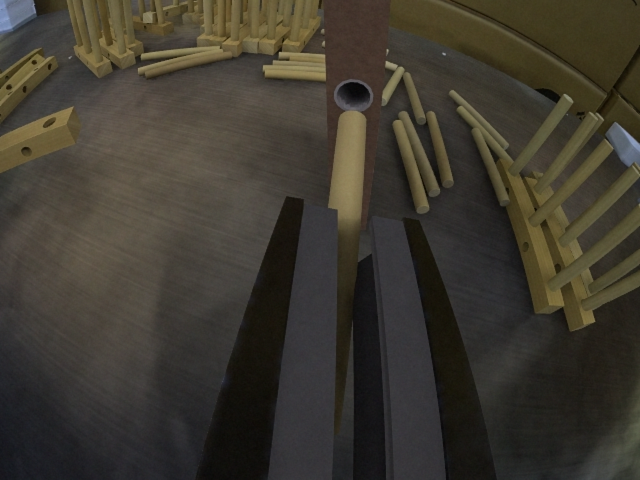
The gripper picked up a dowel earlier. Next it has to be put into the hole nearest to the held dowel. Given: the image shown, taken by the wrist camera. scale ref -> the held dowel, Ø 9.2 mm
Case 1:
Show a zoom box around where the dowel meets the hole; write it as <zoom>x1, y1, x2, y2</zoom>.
<zoom>290, 40, 470, 220</zoom>
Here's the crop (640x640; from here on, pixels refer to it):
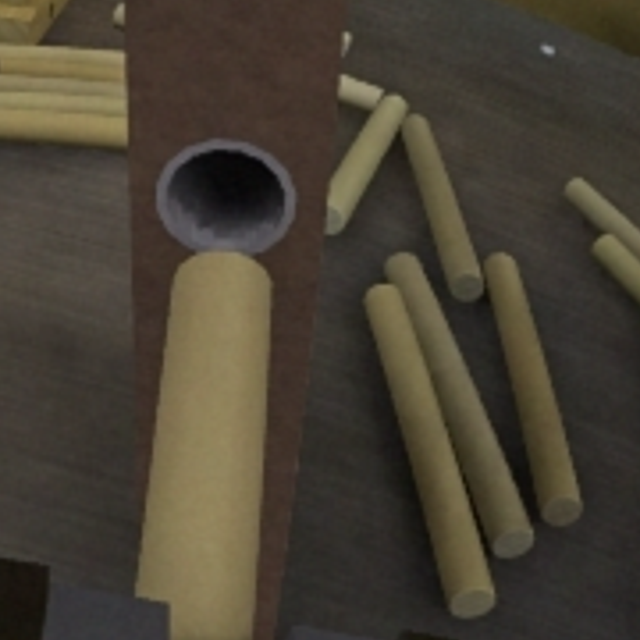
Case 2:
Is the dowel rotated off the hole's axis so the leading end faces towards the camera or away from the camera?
towards
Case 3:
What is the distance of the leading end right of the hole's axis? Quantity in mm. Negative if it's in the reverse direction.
0.5
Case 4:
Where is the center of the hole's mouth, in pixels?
[225, 200]
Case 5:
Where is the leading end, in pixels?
[222, 282]
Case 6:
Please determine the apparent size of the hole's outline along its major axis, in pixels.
120 px
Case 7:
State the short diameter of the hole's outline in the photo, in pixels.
99 px
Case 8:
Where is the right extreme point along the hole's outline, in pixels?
[285, 207]
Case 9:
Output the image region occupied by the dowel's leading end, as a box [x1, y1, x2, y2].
[174, 247, 271, 315]
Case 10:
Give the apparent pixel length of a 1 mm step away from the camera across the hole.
7.9
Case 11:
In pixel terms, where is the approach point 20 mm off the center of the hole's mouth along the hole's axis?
[215, 304]
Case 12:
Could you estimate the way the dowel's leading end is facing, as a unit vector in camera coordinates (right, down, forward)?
[0.12, -0.92, 0.38]
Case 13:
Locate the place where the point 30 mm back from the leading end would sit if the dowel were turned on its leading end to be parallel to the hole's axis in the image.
[200, 503]
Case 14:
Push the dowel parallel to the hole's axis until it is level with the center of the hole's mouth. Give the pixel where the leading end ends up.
[230, 200]
